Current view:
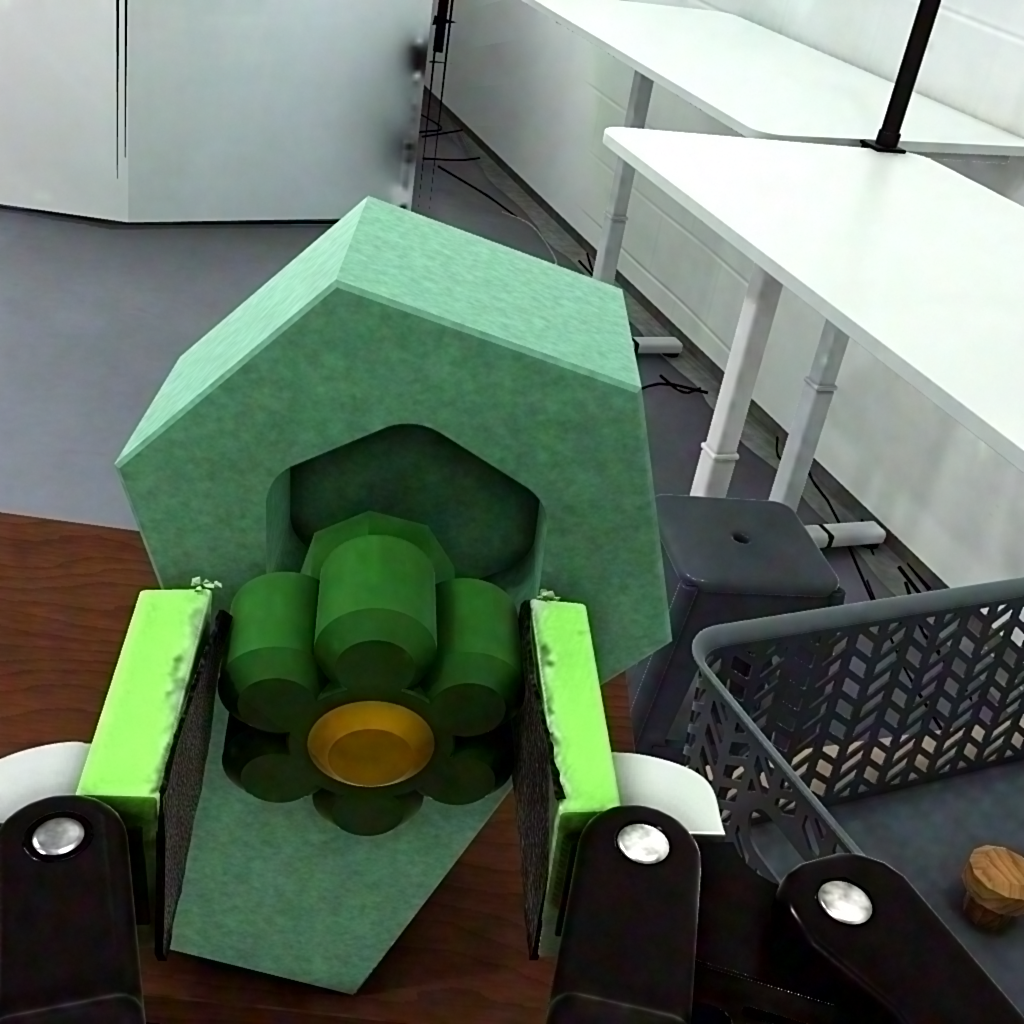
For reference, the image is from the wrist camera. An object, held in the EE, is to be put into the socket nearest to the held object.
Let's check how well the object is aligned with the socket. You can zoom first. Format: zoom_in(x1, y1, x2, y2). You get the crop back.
zoom_in(100, 250, 690, 840)
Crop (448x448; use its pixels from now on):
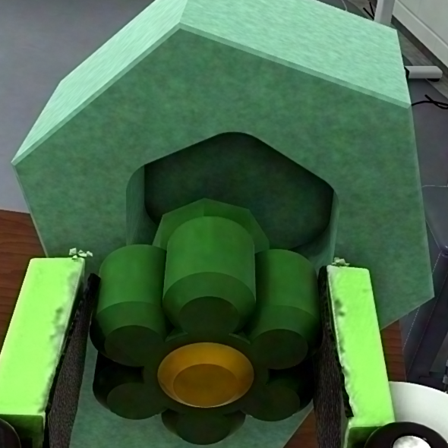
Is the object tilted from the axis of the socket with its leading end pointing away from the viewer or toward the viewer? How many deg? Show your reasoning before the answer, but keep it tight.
If it were straight, the object would be seen about 34° from end-on
It's seen about 40° from end-on
Its tail end leans 40 - 34 = 6° away from the viewer, so its leading end points toward the viewer
So: 6° toward
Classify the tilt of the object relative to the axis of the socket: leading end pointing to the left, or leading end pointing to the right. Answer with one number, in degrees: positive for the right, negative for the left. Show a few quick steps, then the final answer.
Leading end at (210, 243)
30 mm back along its center line: (206, 366)
If it were straight, that would be at (189, 349)
The difference has a component of 18.9 px to the right
At about 6.4 px/mm, that's 18.9 / 6.4 = 3.0 mm
Its tail end leans asin(3.0 / 30) = 6° that way, so its leading end points to the left
So: -6
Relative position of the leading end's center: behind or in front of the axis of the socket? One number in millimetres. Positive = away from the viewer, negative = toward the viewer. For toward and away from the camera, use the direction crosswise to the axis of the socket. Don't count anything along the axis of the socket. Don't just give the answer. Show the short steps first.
Leading end at (210, 243), socket at (231, 234)
Gap along the axis ≈ 2.8 mm
Pushed straight in, it lands at (211, 235)
Its miss has a component of 4.0 px away from the viewer
Scale that way ≈ 4.49 px/mm
Offset = 4.0 / 4.49 = 0.9 mm
So: 0.9
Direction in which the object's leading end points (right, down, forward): [-0.07, -0.61, 0.79]
